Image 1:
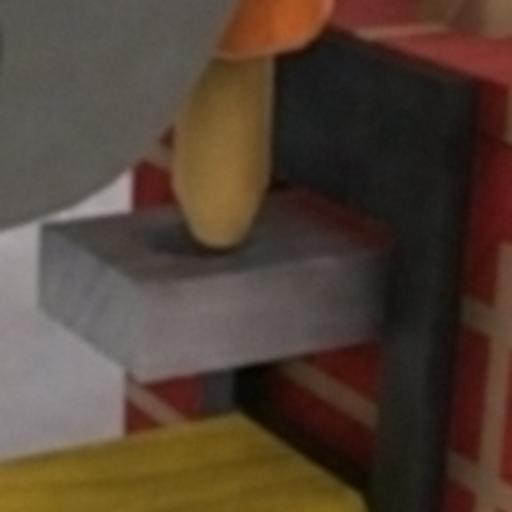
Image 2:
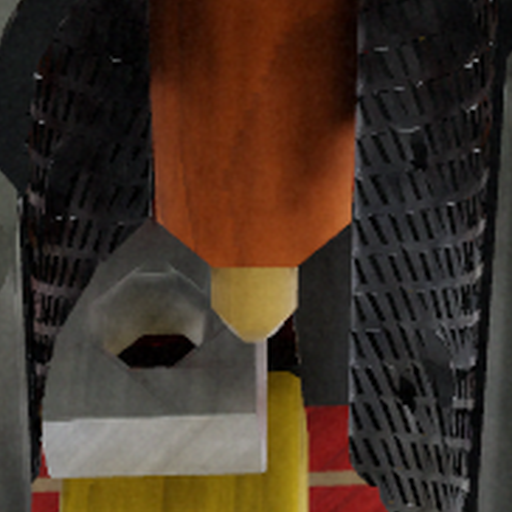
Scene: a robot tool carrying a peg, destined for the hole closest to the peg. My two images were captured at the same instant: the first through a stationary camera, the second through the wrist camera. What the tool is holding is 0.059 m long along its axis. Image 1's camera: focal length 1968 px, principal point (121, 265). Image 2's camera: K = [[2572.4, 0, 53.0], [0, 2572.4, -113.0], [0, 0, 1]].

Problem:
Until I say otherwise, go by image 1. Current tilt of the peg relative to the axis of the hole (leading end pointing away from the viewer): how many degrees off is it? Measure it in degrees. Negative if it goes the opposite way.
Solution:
7
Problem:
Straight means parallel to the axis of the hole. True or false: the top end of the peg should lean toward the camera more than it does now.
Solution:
False
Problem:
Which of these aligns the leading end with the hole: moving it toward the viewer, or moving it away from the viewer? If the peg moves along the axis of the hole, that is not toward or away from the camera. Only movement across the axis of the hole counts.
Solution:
away
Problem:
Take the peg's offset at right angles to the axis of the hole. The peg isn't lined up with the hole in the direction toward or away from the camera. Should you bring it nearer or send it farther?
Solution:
Farther
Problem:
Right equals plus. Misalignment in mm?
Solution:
2 mm
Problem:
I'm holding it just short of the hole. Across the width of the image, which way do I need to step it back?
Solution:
To the left.
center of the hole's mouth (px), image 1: (197, 237)
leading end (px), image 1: (219, 237)
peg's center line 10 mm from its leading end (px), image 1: (223, 100)
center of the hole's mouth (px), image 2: (151, 320)
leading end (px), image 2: (253, 325)
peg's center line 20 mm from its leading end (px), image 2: (253, 152)
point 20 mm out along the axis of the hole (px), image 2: (119, 134)
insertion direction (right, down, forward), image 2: [0.14, 0.75, 0.64]
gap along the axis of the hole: 3 mm
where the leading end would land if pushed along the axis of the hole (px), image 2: (257, 349)
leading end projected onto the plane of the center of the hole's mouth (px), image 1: (218, 275)
